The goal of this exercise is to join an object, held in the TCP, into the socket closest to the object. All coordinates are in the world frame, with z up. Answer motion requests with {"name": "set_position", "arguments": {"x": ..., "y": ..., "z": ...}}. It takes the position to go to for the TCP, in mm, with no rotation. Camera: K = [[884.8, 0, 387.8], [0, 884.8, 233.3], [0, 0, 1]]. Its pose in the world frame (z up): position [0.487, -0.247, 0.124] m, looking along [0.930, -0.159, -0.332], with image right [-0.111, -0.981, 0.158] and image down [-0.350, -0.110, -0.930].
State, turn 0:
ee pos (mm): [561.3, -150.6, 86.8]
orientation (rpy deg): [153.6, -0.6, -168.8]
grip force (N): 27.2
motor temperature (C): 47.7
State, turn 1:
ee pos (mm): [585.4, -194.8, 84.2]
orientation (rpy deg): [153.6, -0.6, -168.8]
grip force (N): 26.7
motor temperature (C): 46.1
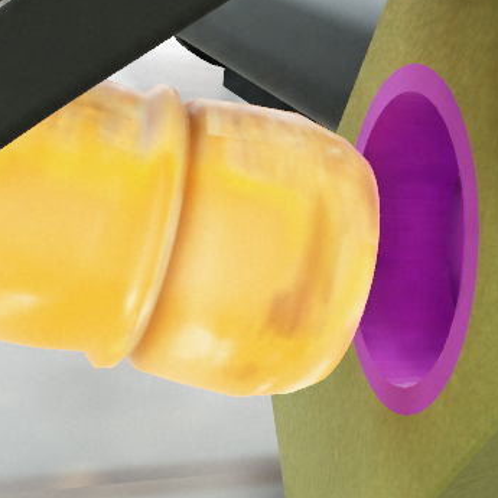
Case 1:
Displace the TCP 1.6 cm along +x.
{"name": "set_position", "arguments": {"x": 601.4, "y": -194.8, "z": 84.2}}

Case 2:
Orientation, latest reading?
[153.6, -0.6, -168.8]

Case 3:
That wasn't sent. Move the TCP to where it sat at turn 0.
{"name": "set_position", "arguments": {"x": 561.3, "y": -150.6, "z": 86.8}}
